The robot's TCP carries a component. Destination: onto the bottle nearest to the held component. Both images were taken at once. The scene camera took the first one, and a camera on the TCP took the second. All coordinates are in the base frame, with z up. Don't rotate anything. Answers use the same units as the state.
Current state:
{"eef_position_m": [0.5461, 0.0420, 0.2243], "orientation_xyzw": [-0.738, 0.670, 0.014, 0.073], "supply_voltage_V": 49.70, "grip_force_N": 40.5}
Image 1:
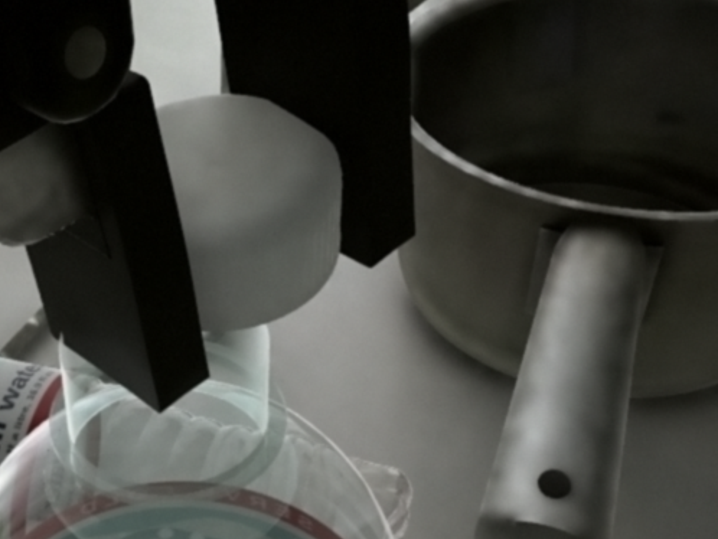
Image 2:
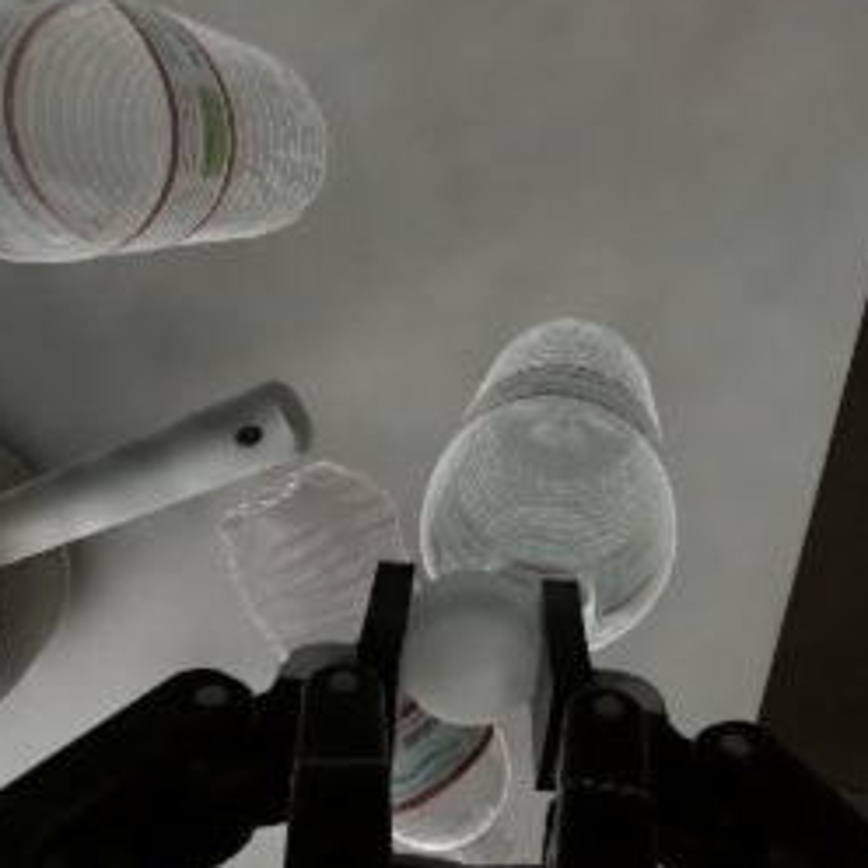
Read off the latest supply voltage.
49.70 V

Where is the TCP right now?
[0.5461, 0.0420, 0.2243]

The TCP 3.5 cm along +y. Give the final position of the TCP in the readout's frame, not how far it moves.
[0.5461, 0.0770, 0.2243]
